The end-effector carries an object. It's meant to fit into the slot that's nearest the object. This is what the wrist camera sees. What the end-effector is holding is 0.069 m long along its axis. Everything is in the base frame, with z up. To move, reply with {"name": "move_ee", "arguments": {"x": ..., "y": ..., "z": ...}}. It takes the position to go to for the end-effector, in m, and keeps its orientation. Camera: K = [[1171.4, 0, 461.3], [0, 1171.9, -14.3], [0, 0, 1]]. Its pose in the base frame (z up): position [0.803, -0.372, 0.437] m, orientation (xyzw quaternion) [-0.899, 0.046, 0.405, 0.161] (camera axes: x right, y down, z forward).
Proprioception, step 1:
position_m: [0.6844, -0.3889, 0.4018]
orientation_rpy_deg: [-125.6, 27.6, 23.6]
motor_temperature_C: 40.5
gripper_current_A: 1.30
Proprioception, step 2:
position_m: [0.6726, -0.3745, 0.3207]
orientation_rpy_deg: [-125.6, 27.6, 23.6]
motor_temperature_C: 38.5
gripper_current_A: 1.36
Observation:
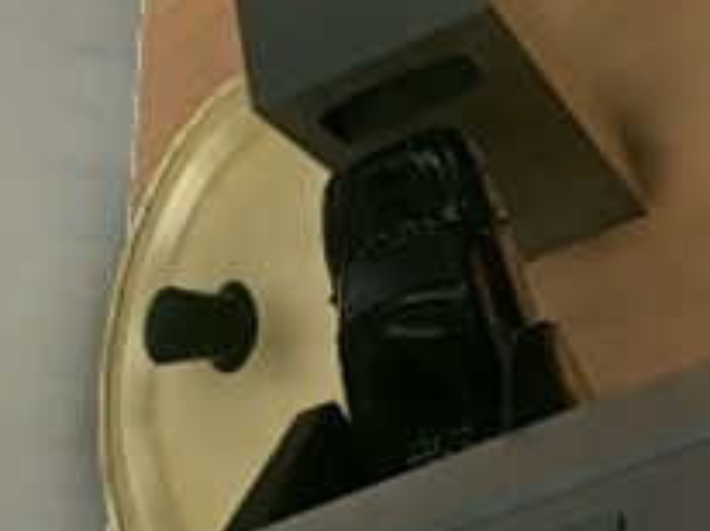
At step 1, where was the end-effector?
[0.6844, -0.3889, 0.4018]
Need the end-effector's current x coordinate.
0.6726
